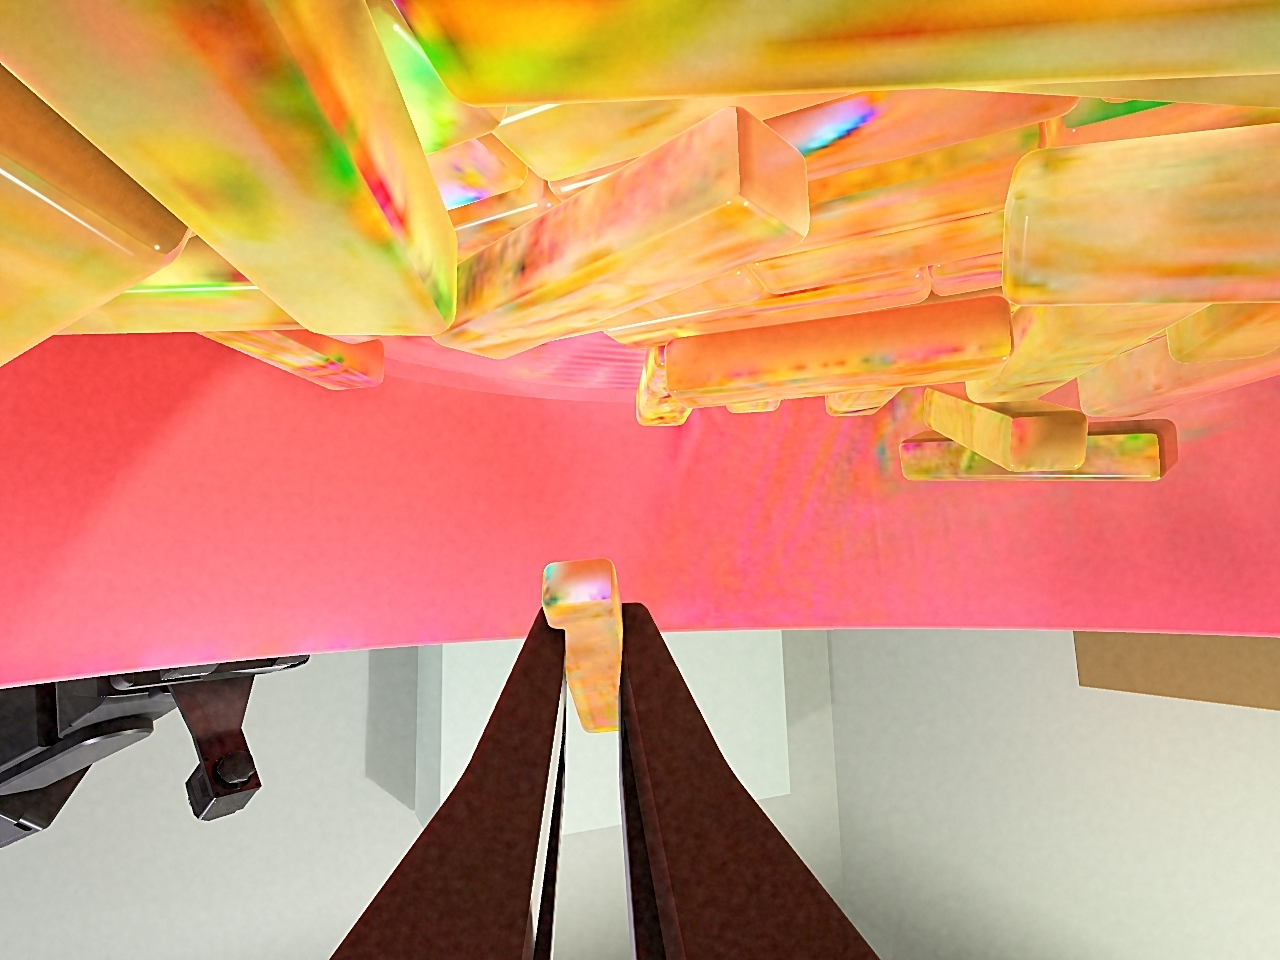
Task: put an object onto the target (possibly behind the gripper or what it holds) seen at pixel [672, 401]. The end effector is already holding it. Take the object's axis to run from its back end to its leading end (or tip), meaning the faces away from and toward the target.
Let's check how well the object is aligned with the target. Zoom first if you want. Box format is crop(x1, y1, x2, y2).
crop(230, 250, 850, 870)
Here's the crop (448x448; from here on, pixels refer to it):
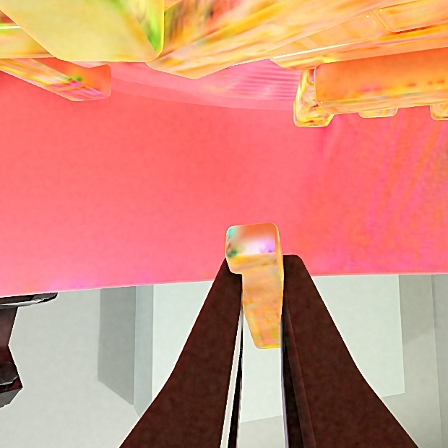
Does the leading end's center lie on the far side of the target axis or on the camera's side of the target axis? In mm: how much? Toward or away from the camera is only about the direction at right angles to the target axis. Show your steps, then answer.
Leading end at (264, 276), target at (320, 109)
Gap along the axis ≈ 35.5 mm
Pushed straight on, it lands at (261, 105)
Its miss has a component of 5.6 px towards the camera
Scale that way ≈ 1.22 px/mm
Offset = 5.6 / 1.22 = 4.6 mm
Final answer: camera's side, 4.6 mm
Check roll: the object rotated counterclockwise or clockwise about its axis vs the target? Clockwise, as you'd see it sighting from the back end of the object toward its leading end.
counterclockwise
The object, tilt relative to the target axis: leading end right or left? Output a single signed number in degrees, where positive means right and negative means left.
-2
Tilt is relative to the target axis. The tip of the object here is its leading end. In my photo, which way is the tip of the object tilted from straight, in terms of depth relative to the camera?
Away from the camera
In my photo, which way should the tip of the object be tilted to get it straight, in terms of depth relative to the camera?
Toward the camera
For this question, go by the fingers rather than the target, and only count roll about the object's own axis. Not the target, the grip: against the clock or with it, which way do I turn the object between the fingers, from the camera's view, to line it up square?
with
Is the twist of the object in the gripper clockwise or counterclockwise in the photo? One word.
counterclockwise
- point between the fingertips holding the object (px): (262, 275)
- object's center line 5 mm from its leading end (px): (264, 298)
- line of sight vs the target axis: 75°
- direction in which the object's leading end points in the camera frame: [-0.06, -0.72, 0.69]
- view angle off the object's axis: 58°
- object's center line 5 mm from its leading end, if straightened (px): (264, 302)
